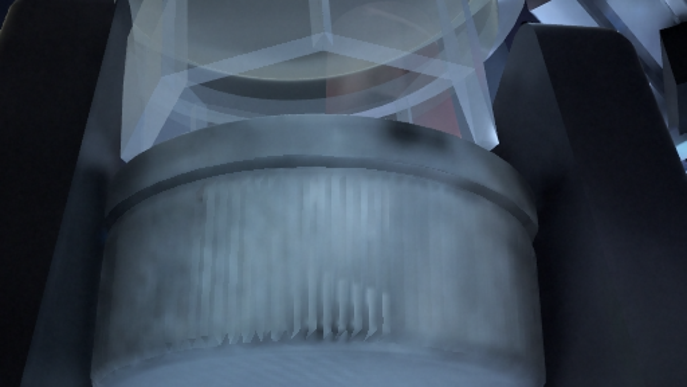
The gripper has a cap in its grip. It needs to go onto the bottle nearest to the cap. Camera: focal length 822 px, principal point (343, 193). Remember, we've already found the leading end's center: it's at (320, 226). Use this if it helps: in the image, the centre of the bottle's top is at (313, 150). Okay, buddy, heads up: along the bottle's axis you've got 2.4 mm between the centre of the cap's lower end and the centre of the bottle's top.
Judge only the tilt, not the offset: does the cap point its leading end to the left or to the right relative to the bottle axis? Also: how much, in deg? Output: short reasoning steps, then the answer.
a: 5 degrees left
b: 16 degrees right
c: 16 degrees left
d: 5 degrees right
Leading end at (320, 226)
10 mm back along its center line: (319, 373)
If it were straight, that would be at (331, 373)
The difference has a component of 12.4 px to the left
At about 16.14 px/mm, that's 12.4 / 16.14 = 0.8 mm
Its rear end leans asin(0.8 / 10) = 5° that way, so its leading end points to the right
So: d

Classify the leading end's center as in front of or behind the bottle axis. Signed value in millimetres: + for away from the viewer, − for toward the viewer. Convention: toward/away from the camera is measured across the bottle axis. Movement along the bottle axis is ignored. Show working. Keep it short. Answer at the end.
Leading end at (320, 226), bottle at (313, 150)
Gap along the axis ≈ 2.4 mm
Pushed straight on, it lands at (317, 195)
Its miss has a component of 44.3 px away from the viewer
Scale that way ≈ 7.15 px/mm
Offset = 44.3 / 7.15 = 6.2 mm
So: 6.2

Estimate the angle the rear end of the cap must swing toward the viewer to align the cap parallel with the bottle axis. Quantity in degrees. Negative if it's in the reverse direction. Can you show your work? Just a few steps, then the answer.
If it were straight, the cap would be seen about 66° from end-on
It's seen about 65° from end-on
Its rear end leans 66 - 65 = 1° toward the viewer, so its leading end points away from the viewer
So: -1

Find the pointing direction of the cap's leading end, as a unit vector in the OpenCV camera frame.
[-0.01, -0.89, 0.46]

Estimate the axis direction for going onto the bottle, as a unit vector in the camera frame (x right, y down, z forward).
[-0.08, -0.89, 0.44]
